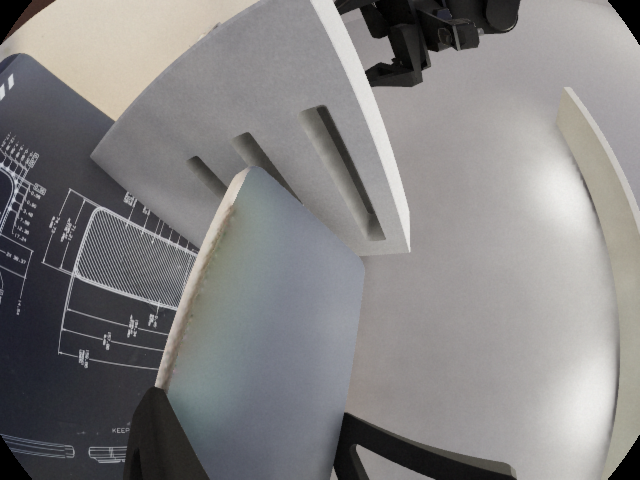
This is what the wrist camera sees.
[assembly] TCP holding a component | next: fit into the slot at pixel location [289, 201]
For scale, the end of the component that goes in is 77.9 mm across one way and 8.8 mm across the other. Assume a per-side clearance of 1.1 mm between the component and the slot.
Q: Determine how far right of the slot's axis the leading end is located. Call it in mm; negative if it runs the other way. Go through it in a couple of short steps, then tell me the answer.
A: Leading end at (313, 222), slot at (289, 201)
Gap along the axis ≈ 12.3 mm
Pushed straight in, it lands at (318, 200)
Its miss has a component of 28.5 px right
Scale that way ≈ 2.2 px/mm
Offset = 28.5 / 2.2 = 13.0 mm
=> 13.0
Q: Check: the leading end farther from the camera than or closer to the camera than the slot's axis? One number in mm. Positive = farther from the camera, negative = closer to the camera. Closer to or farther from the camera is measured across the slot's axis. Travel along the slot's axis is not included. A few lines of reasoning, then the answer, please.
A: Leading end at (313, 222), slot at (289, 201)
Gap along the axis ≈ 12.3 mm
Pushed straight in, it lands at (318, 200)
Its miss has a component of 8.4 px closer to the camera
Scale that way ≈ 1.36 px/mm
Offset = 8.4 / 1.36 = 6.2 mm
=> -6.2
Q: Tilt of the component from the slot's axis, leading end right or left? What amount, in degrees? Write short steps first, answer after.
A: Leading end at (313, 222)
50 mm back along its center line: (285, 342)
If it were straight, that would be at (287, 343)
The difference has a component of 2.1 px left
At about 2.94 px/mm, that's 2.1 / 2.94 = 0.7 mm
Its tail end leans asin(0.7 / 50) = 1° that way, so its leading end points right
=> 1 deg right
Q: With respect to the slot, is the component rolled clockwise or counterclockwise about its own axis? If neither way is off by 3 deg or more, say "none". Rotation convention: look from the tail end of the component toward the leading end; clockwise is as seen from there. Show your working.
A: Across its leading end, its midline runs from (251, 166) to (356, 261)
Matched to the slot, that would run from (267, 159) to (343, 263)
So it's rolled about 12° counterclockwise
=> counterclockwise
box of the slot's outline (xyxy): [227, 131, 332, 246]
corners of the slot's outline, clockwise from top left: (227, 140), (248, 131), (332, 244), (315, 246)
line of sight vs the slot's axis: 53 deg
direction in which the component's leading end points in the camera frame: [0.18, -0.84, 0.51]
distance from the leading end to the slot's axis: 14.4 mm
